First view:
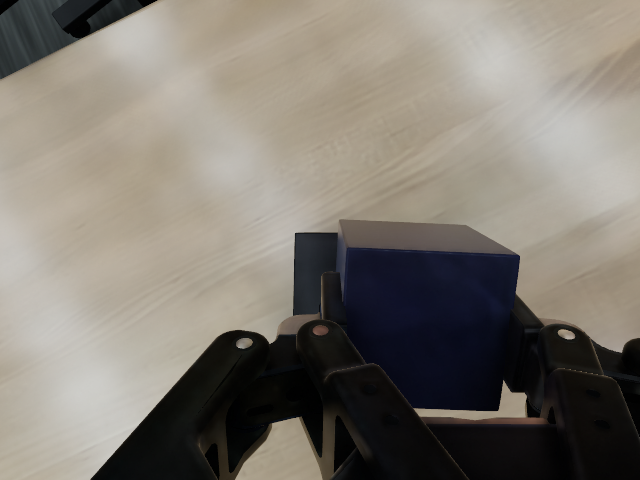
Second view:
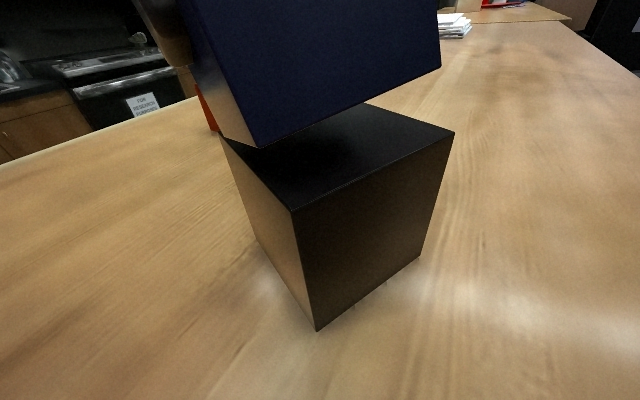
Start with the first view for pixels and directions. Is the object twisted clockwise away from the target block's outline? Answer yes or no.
Yes
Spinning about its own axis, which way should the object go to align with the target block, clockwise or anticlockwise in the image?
It should go anticlockwise.
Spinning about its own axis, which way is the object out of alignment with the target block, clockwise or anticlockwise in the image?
It's out clockwise.
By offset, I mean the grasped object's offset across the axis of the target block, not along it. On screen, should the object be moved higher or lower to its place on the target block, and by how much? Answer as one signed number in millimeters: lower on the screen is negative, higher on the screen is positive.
-10.9 mm
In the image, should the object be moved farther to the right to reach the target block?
No
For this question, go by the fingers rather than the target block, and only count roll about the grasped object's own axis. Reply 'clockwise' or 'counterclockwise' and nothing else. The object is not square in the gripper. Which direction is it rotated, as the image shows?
clockwise
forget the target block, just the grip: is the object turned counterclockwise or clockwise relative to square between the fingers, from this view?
clockwise
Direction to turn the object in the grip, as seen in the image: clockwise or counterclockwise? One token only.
counterclockwise
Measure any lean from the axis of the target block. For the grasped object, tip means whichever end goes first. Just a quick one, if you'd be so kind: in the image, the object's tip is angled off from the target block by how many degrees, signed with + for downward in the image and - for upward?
-18°
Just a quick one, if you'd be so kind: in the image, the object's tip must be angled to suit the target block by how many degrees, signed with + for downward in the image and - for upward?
+18°
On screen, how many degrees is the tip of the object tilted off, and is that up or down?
18°, up
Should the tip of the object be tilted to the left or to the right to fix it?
The tip should be tilted to the right.
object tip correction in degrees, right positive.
5
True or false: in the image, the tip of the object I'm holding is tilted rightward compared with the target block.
False
